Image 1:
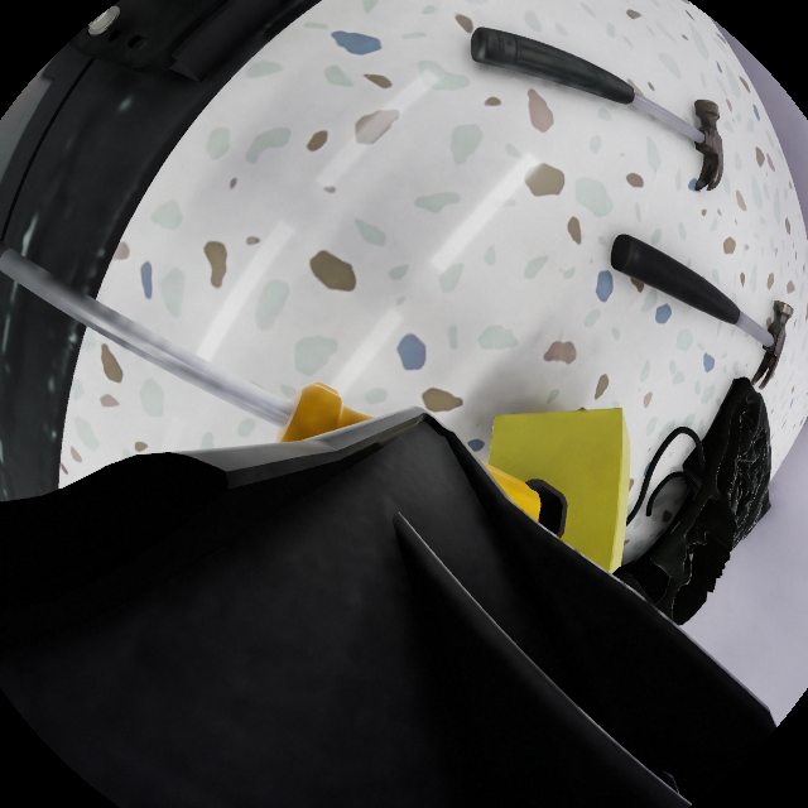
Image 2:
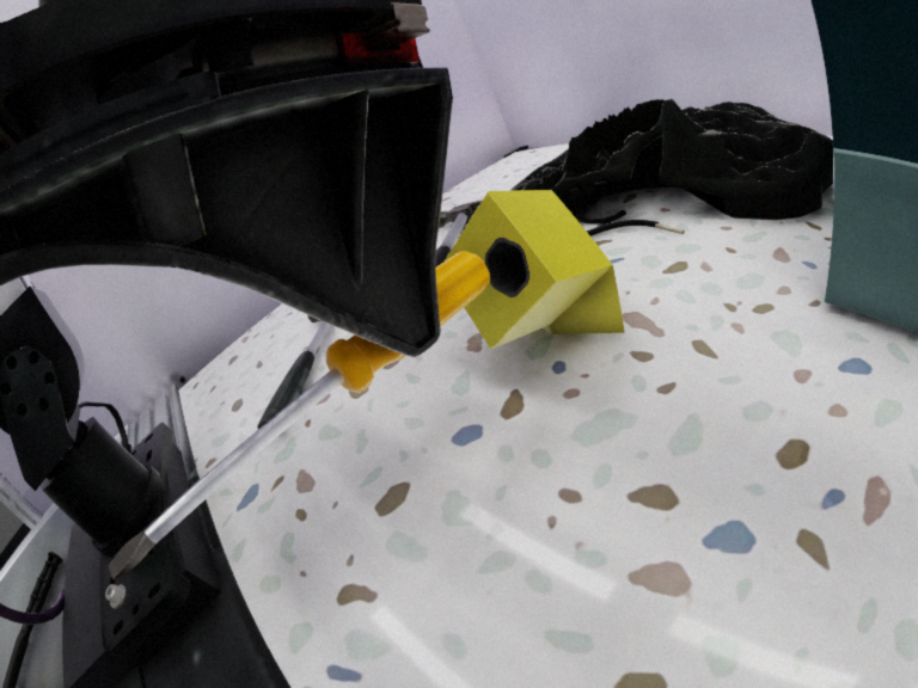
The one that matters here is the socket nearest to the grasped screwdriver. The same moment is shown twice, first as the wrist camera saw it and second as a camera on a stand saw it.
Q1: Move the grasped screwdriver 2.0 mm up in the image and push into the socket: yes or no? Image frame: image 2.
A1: No. That move goes the wrong way. Swing the grasped screwdriver's back end 18° up in the image and 3° away from the camera, pivoting on its leading end. Shift the grasped screwdriver 2.0 mm down in the image. Then slide it straight in.
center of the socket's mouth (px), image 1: (531, 516)
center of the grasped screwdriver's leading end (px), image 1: (518, 513)
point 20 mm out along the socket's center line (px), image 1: (509, 510)
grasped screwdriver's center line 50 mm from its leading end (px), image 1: (368, 452)
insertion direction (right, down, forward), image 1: [0.63, 0.36, 0.68]
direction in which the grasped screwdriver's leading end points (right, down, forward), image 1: [0.80, 0.43, 0.43]
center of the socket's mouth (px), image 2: (506, 267)
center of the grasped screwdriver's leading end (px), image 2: (473, 269)
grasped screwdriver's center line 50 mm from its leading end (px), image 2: (380, 341)
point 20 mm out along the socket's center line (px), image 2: (471, 275)
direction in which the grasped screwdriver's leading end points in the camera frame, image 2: [0.61, -0.56, 0.55]
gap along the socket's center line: 17.7 mm
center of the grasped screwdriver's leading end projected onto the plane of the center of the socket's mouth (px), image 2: (504, 263)
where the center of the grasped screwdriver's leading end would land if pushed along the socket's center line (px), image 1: (537, 518)

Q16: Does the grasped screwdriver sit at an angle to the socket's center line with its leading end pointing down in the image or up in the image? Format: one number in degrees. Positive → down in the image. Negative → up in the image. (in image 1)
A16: 4
